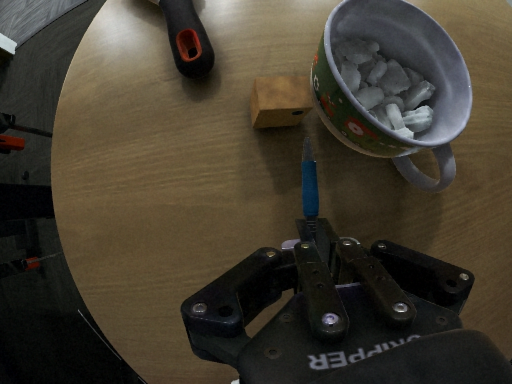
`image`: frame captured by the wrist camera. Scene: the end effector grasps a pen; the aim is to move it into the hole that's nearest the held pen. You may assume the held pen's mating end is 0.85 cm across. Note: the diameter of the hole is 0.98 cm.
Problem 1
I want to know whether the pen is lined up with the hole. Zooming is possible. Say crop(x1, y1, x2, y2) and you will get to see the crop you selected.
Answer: crop(250, 80, 350, 180)
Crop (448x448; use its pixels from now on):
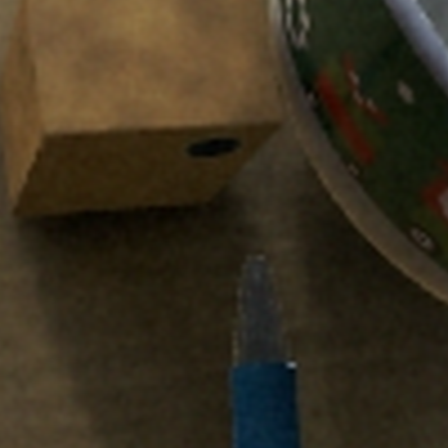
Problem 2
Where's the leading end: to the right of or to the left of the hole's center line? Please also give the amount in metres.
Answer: Right, 0.0040 m
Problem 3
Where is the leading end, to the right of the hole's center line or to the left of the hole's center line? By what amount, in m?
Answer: Right, 0.0040 m
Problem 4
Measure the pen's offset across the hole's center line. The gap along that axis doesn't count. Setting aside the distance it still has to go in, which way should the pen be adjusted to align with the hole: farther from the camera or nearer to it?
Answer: Farther
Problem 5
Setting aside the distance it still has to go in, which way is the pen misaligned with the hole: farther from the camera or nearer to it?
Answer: Nearer
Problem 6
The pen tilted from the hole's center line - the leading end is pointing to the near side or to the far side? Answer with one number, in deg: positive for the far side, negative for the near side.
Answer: 2
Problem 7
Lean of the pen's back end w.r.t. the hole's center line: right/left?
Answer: Left
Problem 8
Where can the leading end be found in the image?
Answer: [256, 259]
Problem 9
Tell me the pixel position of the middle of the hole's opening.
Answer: [213, 147]
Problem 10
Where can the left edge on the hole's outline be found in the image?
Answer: [184, 152]
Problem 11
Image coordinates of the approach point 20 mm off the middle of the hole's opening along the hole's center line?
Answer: [232, 262]
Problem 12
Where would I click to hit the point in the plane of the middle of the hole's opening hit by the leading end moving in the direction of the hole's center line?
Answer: [234, 126]
